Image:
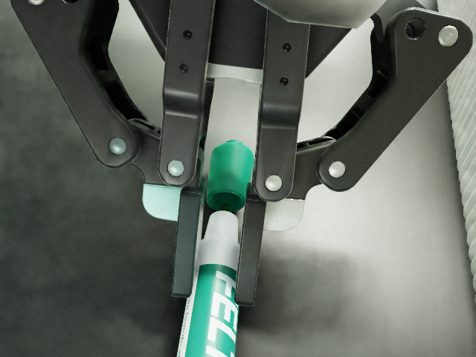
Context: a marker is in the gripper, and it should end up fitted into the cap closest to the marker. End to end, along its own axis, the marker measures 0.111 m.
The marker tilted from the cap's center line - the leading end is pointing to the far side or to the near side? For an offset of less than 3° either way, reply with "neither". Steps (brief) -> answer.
Leading end at (225, 204)
50 mm back along its center line: (210, 324)
If it were straight, that would be at (208, 328)
The difference has a component of 4.3 px to the near side
At about 0.99 px/mm, that's 4.3 / 0.99 = 4.3 mm
Its rear end leans asin(4.3 / 50) = 5° that way, so its leading end points to the far side
Answer: Far side
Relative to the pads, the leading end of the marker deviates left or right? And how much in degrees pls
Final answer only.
0°
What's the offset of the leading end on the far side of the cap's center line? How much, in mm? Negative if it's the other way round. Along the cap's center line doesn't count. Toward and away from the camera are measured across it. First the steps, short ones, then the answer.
Leading end at (225, 204), cap at (225, 201)
Gap along the axis ≈ 0.5 mm
Pushed straight in, it lands at (225, 203)
Its miss has a component of 2.1 px to the far side
Scale that way ≈ 1.37 px/mm
Offset = 2.1 / 1.37 = 1.5 mm
Answer: +1.5
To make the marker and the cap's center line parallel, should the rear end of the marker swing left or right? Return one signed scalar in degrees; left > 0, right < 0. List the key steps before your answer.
Leading end at (225, 204)
50 mm back along its center line: (210, 324)
If it were straight, that would be at (208, 328)
The difference has a component of 1.0 px right
At about 3.02 px/mm, that's 1.0 / 3.02 = 0.3 mm
Its rear end leans asin(0.3 / 50) = 0° that way
Answer: 0
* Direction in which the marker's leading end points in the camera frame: [0.08, -0.75, 0.66]
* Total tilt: 5°
